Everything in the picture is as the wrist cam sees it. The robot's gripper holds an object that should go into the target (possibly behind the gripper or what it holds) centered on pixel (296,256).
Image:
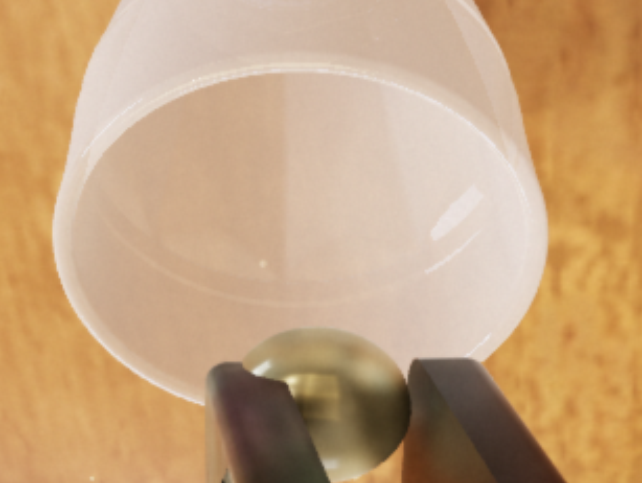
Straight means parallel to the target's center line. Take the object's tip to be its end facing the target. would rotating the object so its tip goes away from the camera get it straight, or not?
no
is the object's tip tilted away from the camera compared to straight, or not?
yes
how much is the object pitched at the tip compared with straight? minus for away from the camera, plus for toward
-3°
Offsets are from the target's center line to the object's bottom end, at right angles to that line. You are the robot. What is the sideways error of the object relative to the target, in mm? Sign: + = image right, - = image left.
+1.9 mm
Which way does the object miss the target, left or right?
right
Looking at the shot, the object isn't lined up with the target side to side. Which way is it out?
Right
